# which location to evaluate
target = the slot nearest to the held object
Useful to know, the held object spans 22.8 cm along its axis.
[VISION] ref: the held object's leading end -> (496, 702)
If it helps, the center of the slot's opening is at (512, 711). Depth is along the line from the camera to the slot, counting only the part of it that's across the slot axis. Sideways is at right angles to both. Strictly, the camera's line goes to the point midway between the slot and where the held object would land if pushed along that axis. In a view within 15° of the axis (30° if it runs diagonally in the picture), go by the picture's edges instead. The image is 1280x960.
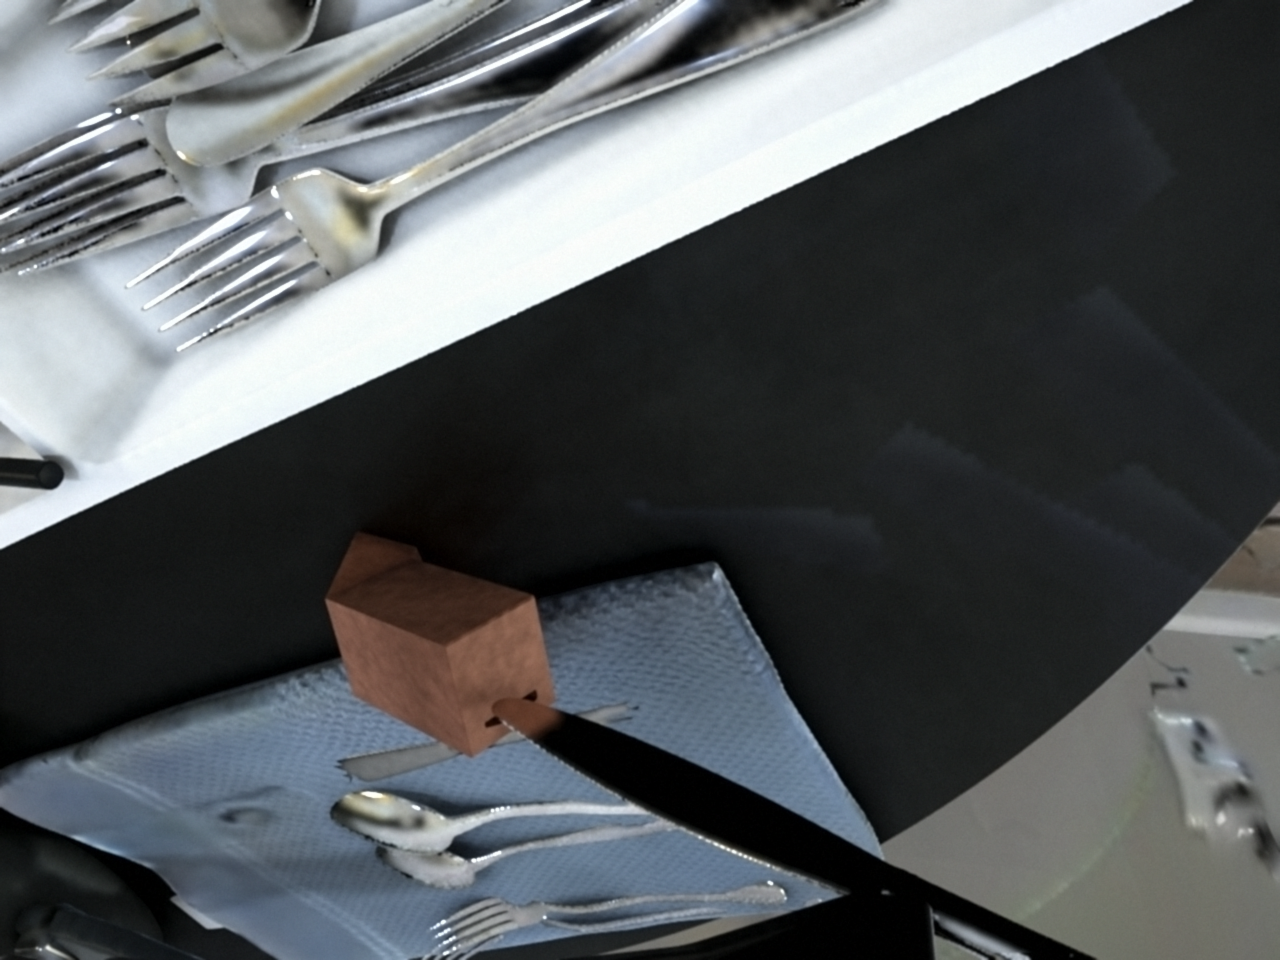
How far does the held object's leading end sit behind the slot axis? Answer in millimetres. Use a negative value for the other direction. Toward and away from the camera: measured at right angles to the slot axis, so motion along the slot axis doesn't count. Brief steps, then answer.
Leading end at (496, 702), slot at (512, 711)
Gap along the axis ≈ 3.7 mm
Pushed straight in, it lands at (487, 698)
Its miss has a component of 27.6 px toward the viewer
Scale that way ≈ 2.72 px/mm
Offset = 27.6 / 2.72 = 10.1 mm
So: -10.1
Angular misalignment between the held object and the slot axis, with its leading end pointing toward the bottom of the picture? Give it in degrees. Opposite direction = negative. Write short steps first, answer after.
Leading end at (496, 702)
50 mm back along its center line: (632, 768)
If it were straight, that would be at (634, 763)
The difference has a component of 5.0 px toward the bottom of the picture
At about 4.63 px/mm, that's 5.0 / 4.63 = 1.1 mm
Its rear end leans asin(1.1 / 50) = 1° that way, so its leading end points toward the top of the picture
So: -1
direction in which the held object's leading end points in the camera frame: [-0.72, -0.13, 0.68]
